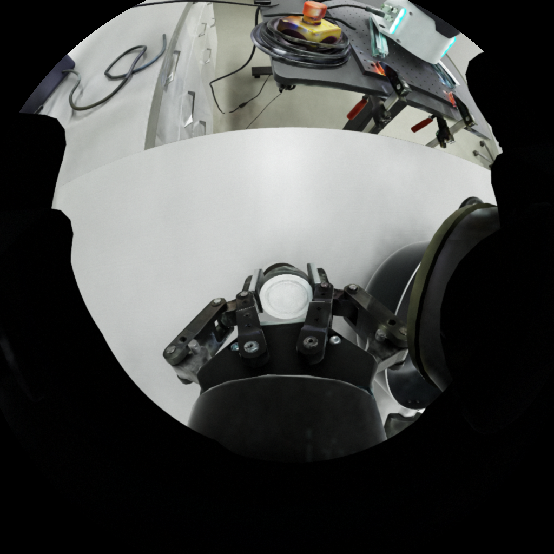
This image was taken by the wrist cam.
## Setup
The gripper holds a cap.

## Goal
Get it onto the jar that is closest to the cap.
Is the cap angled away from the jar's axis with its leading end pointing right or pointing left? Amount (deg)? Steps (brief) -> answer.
Leading end at (286, 289)
10 mm back along its center line: (286, 296)
If it were straight, that would be at (287, 290)
The difference has a component of 1.2 px left
At about 1.34 px/mm, that's 1.2 / 1.34 = 0.9 mm
Its back end leans asin(0.9 / 10) = 5° that way, so its leading end points right
=> right, 5 degrees
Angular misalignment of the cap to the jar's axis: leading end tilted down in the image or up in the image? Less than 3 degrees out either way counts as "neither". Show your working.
Leading end at (286, 289)
10 mm back along its center line: (286, 296)
If it were straight, that would be at (287, 290)
The difference has a component of 5.8 px down in the image
At about 1.33 px/mm, that's 5.8 / 1.33 = 4.4 mm
Its back end leans asin(4.4 / 10) = 26° that way, so its leading end points up in the image
=> up
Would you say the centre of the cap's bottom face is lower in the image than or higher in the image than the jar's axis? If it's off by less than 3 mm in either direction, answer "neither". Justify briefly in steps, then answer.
Leading end at (286, 289), jar at (281, 285)
Gap along the axis ≈ 25.7 mm
Pushed straight on, it lands at (282, 285)
Its miss has a component of 0.1 px down in the image
Scale that way ≈ 1.1 px/mm
Offset = 0.1 / 1.1 = 0.1 mm
=> neither
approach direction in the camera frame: [-0.09, -0.08, 0.99]
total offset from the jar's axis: 0.2 mm
